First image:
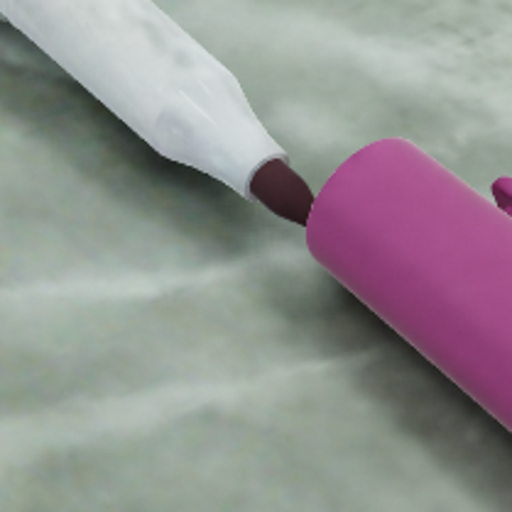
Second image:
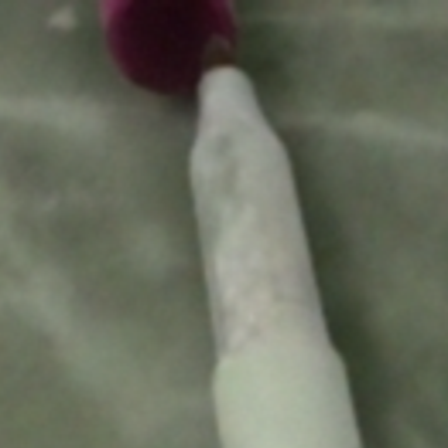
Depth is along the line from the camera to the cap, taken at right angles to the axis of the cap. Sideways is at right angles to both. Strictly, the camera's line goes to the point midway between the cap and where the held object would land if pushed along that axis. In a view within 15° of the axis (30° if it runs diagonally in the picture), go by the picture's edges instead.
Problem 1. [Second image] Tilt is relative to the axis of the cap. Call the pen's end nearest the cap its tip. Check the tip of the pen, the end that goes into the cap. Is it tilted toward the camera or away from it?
Away from it
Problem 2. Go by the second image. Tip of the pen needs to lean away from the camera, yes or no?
No
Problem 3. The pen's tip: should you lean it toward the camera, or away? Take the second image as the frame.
toward
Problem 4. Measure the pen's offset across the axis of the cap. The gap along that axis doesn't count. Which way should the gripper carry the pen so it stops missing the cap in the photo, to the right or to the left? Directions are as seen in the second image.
It should carry it to the left.
